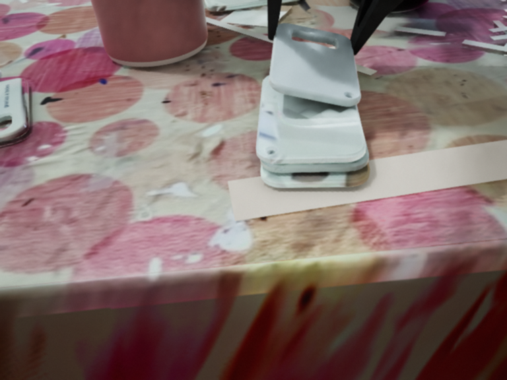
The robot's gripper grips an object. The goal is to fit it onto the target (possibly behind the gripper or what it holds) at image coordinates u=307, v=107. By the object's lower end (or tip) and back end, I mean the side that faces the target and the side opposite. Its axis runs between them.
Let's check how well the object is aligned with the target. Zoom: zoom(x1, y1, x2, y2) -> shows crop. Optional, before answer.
zoom(230, 20, 460, 250)
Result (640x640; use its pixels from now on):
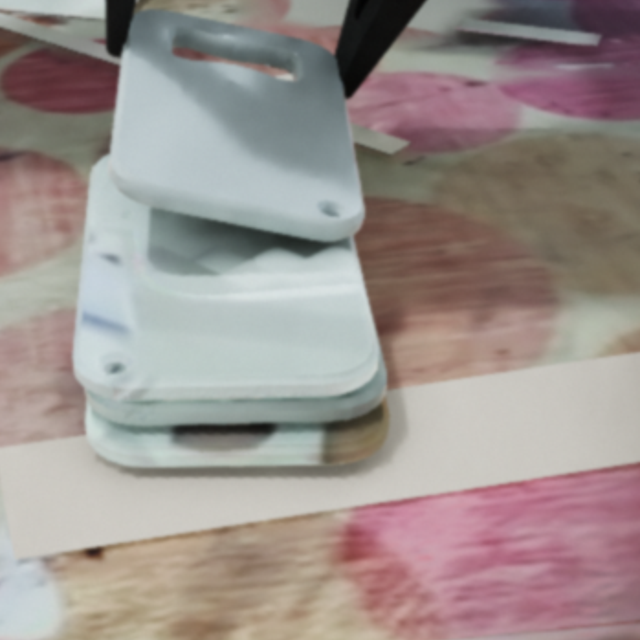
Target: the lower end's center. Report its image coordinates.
[231, 124]
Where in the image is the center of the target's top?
[217, 244]
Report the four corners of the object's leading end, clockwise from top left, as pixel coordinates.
[125, 20], [332, 64], [363, 253], [103, 200]
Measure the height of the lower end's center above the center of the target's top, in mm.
9.0
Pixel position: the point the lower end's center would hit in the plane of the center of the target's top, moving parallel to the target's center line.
[230, 167]
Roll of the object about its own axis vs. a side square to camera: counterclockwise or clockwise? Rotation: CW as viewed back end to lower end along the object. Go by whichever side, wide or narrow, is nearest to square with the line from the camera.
counterclockwise
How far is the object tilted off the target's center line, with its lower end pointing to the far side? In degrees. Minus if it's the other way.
2
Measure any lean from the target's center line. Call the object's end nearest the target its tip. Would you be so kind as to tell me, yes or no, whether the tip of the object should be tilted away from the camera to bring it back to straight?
No
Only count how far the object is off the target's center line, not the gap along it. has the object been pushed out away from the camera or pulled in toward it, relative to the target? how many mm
pushed out away from the camera, 29.9 mm
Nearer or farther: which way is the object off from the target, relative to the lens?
Farther
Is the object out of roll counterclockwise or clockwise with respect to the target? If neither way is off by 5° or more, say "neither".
neither
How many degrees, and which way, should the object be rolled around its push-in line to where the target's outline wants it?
2° counterclockwise.
